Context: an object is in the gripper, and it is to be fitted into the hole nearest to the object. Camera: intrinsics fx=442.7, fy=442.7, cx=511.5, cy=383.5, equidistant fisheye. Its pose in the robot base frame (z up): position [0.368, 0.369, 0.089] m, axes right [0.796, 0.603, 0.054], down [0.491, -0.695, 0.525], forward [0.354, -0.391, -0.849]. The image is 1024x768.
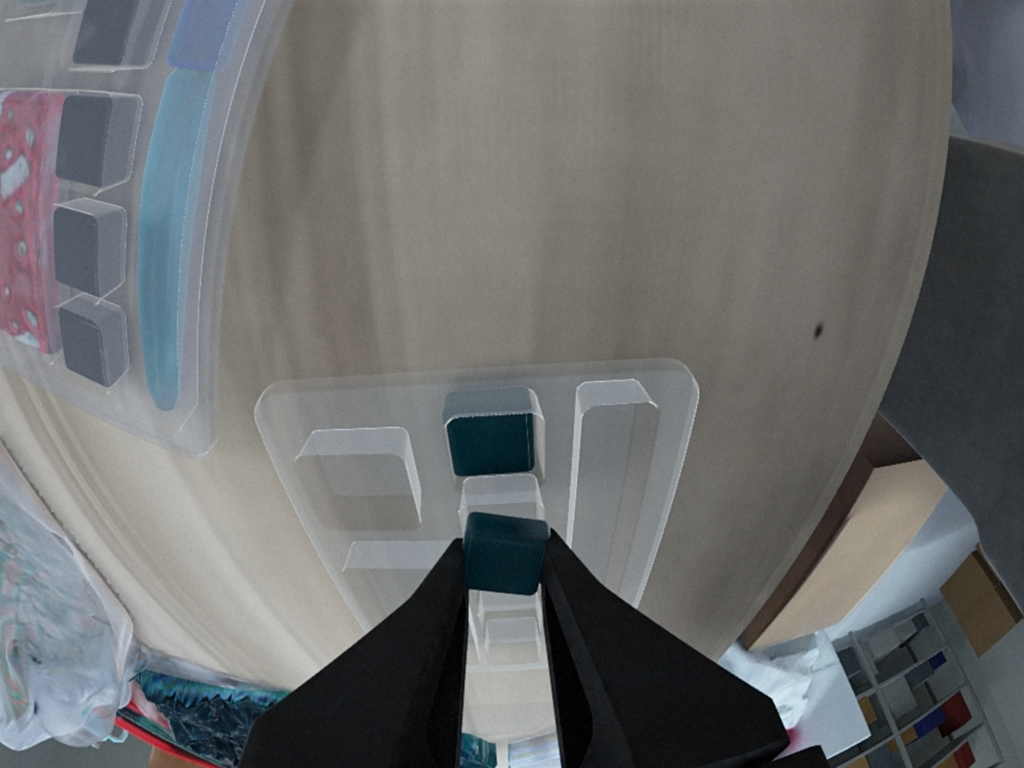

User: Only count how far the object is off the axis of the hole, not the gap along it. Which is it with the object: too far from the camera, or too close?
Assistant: Too close to the camera, 2.7 mm.
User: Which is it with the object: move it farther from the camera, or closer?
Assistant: Move it farther from the camera, 2.7 mm.
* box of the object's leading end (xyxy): [460, 506, 549, 572]
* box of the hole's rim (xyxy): [456, 501, 545, 559]
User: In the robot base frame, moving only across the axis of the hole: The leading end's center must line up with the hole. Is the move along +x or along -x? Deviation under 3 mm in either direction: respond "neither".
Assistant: neither
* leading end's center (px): (503, 542)
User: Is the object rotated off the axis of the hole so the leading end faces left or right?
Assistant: right
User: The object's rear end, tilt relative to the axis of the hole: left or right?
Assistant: left
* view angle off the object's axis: 42°
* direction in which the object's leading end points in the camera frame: [0.00, -0.37, 0.93]
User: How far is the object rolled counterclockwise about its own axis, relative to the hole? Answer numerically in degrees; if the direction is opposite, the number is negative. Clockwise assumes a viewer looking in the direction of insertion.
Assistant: -11
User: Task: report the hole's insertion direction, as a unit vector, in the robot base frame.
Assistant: [0.00, 0.00, -1.00]
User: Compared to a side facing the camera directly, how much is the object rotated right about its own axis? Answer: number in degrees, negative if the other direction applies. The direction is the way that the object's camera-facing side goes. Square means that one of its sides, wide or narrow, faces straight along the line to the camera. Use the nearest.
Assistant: 7
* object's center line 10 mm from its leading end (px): (502, 569)
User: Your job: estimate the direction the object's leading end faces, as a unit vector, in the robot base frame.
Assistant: [0.15, -0.10, -0.98]
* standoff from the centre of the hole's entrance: 5.1 mm
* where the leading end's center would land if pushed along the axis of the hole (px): (502, 527)
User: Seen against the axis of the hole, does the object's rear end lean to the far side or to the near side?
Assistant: near side
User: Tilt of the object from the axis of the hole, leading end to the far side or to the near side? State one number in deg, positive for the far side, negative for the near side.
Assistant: 10
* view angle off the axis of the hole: 51°
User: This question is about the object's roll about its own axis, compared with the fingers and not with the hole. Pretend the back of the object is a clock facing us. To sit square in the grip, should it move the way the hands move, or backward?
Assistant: It should move backward, 9°.
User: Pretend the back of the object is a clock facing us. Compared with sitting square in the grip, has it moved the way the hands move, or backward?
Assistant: It has moved the way the hands move, 9°.
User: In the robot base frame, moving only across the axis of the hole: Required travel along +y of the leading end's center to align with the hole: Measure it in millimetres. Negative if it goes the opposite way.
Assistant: -2.1
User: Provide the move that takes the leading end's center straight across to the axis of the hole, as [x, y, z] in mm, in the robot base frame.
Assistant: [1.7, -2.1, 0.0]
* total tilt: 10°
